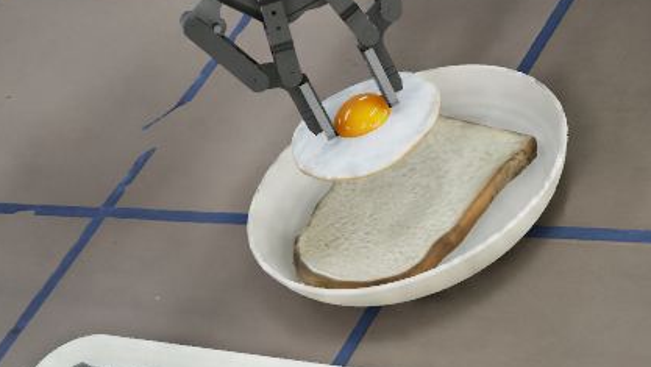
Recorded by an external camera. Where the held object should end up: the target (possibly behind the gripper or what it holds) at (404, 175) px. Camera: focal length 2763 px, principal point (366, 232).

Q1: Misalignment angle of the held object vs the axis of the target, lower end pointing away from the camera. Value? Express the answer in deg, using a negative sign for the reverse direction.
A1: -1
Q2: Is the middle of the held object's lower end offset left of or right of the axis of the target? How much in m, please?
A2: 0.007 m left
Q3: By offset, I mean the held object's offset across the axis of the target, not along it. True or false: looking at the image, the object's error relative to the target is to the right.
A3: False
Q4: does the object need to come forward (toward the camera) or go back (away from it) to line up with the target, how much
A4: forward, 8 mm
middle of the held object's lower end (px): (369, 130)
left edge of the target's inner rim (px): (254, 245)
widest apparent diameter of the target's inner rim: 330 px
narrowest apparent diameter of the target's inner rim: 187 px
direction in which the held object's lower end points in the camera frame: [0.37, 0.74, 0.56]
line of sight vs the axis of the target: 55°
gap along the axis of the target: 0.033 m
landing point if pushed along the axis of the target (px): (389, 173)
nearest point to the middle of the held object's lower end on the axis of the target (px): (383, 131)
